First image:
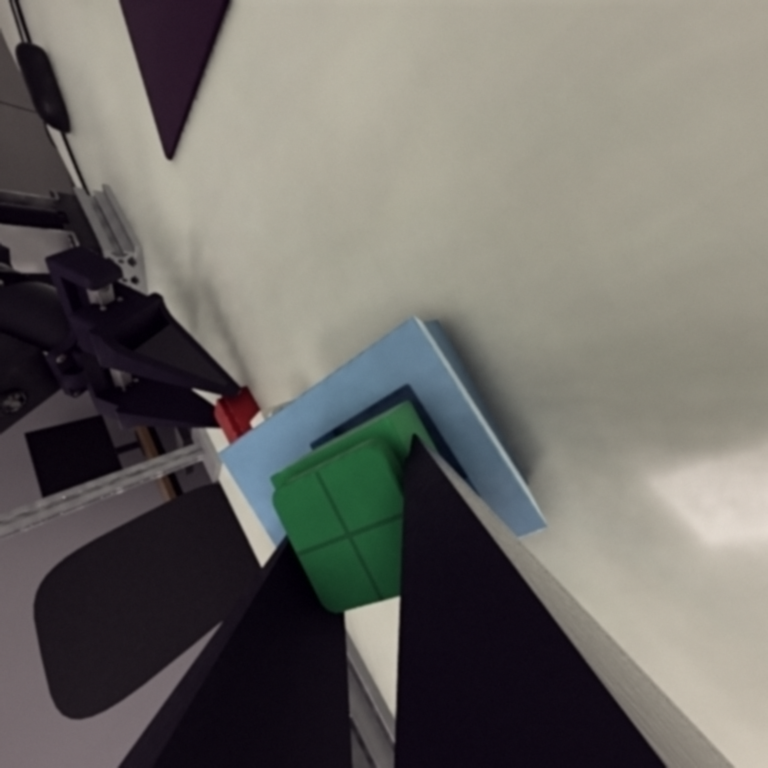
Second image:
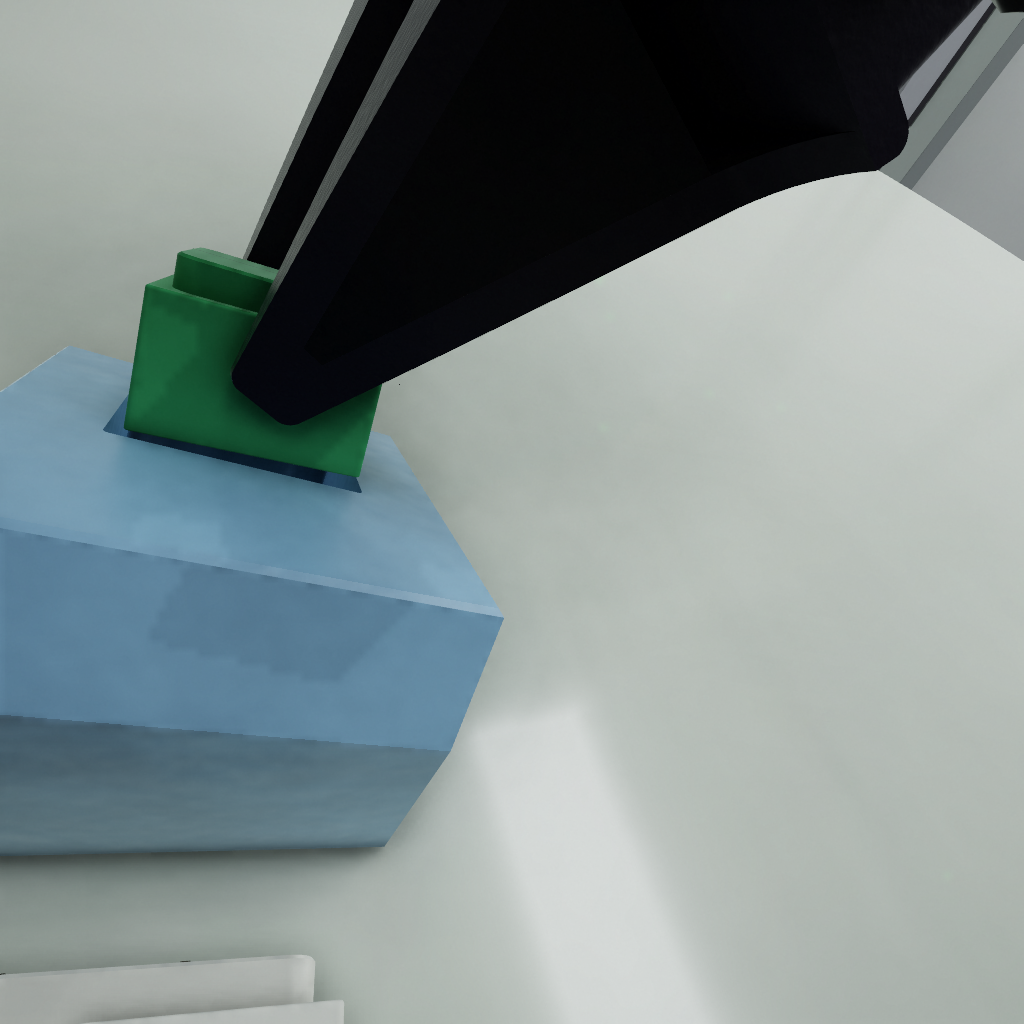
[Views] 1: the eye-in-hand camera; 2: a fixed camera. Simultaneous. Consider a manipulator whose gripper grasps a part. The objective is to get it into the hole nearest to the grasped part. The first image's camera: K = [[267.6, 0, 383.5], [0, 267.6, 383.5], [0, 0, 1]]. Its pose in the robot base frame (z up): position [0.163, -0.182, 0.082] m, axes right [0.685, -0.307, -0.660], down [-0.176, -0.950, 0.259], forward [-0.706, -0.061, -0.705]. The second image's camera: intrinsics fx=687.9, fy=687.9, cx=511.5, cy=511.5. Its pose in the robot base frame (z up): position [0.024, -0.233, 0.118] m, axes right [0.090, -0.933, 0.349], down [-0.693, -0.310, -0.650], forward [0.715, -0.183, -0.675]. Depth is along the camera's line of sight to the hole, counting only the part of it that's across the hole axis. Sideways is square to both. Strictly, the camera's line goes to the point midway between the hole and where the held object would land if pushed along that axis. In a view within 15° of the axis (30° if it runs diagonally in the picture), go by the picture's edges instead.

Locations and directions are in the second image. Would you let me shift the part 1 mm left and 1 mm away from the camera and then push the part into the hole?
No. Tilt the part's back end 3° right, pivoting on its leading end. Turn it 3° counterclockwise, as seen from its back end. Then make that move, and push it straight in.
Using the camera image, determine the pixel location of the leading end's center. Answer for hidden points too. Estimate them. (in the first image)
(386, 478)
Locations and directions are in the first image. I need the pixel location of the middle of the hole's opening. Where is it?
(389, 469)
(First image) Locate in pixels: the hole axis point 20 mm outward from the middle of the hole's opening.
(365, 514)
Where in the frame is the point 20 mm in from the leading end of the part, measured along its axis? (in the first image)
(357, 522)
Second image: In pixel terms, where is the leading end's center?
(254, 426)
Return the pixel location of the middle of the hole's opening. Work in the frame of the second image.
(243, 431)
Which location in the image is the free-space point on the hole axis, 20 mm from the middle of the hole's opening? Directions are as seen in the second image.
(276, 311)
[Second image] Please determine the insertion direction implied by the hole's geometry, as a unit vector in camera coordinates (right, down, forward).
[-0.35, 0.90, 0.25]
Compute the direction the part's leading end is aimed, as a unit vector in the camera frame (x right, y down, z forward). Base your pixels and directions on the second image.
[-0.30, 0.91, 0.28]
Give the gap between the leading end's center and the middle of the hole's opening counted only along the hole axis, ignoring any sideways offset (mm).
2 mm
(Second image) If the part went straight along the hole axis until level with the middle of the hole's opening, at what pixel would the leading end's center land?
(251, 435)
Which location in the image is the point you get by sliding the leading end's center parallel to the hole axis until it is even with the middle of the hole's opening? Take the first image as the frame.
(388, 475)
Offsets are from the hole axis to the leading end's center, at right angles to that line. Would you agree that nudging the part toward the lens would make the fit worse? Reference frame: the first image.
No
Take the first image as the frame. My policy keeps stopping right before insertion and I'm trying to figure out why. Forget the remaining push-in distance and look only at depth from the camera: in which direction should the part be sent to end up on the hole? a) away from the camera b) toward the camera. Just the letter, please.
b
